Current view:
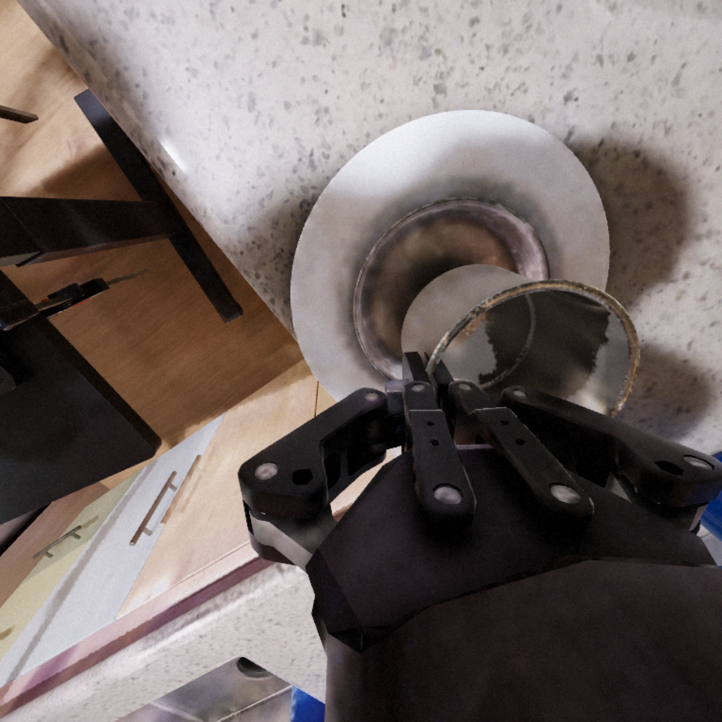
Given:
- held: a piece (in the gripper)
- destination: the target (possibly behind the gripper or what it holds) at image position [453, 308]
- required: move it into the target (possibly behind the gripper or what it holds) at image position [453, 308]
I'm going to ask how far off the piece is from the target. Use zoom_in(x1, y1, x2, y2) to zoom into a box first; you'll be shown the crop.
zoom_in(260, 80, 660, 480)
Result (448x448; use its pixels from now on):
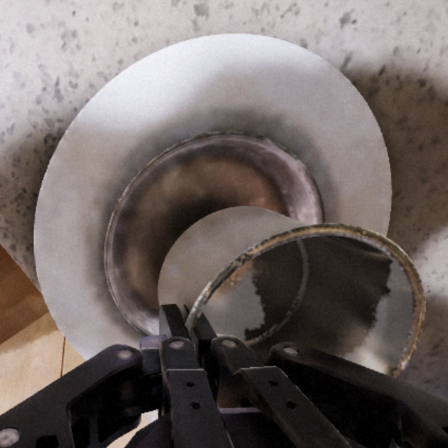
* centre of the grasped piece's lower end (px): [232, 283]
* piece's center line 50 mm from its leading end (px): [269, 318]
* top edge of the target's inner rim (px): [230, 135]
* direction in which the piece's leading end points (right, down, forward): [-0.06, -0.41, 0.91]
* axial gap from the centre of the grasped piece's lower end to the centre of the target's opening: 4 mm
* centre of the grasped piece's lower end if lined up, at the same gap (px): [218, 257]
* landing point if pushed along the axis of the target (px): [230, 281]

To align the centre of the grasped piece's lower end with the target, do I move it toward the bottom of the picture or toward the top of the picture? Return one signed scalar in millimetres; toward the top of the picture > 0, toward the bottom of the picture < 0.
17

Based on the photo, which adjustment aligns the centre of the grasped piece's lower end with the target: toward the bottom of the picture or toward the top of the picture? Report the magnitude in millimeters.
up, 17 mm

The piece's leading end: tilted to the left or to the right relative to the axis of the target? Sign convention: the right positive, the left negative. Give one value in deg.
1
